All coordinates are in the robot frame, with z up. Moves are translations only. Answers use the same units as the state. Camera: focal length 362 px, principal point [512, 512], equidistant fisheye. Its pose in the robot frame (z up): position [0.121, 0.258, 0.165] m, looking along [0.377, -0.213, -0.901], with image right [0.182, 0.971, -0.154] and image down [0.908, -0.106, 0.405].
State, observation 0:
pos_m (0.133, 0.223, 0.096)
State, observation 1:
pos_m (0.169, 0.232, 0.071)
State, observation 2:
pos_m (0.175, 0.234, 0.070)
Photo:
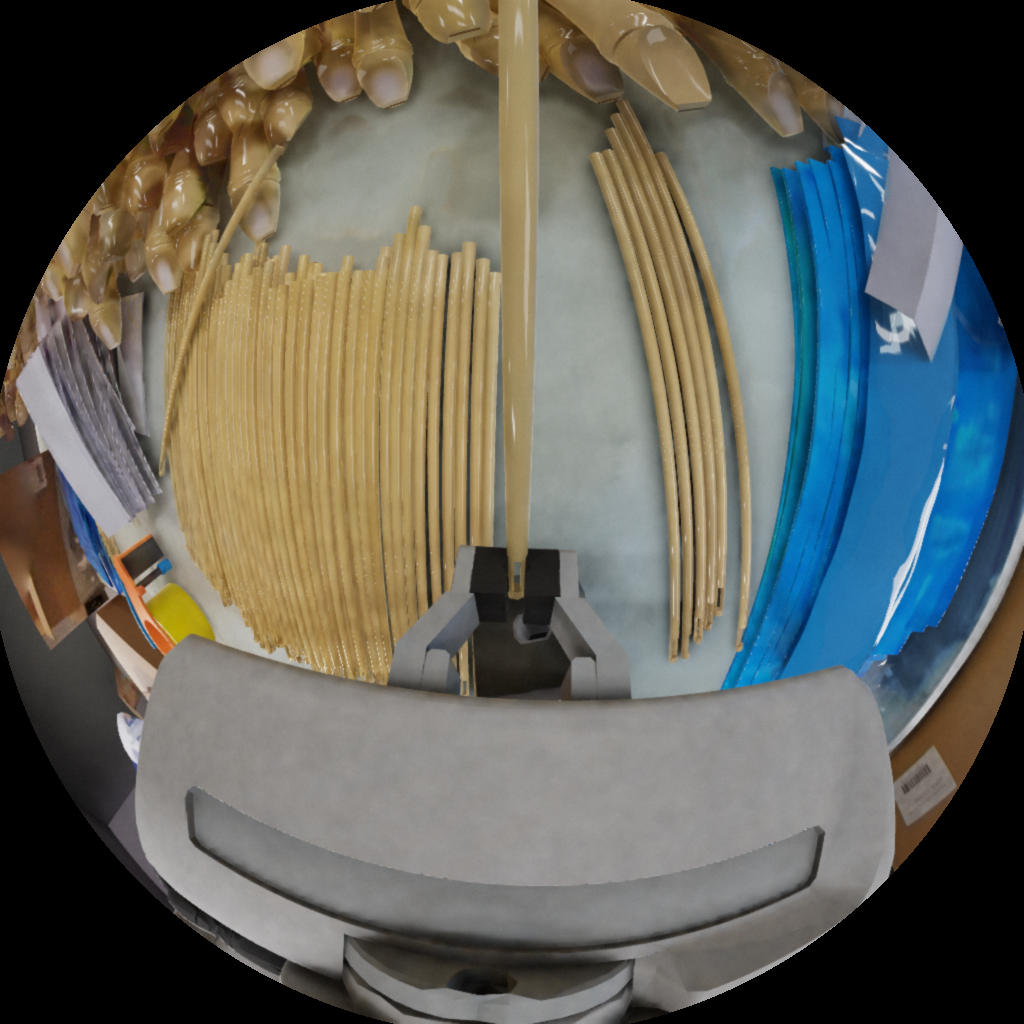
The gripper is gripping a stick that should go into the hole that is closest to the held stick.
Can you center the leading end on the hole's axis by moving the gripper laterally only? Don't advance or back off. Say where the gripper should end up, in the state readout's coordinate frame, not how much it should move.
(0.178, 0.236, 0.075)
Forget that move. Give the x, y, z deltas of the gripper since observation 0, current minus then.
(0.042, 0.011, -0.026)
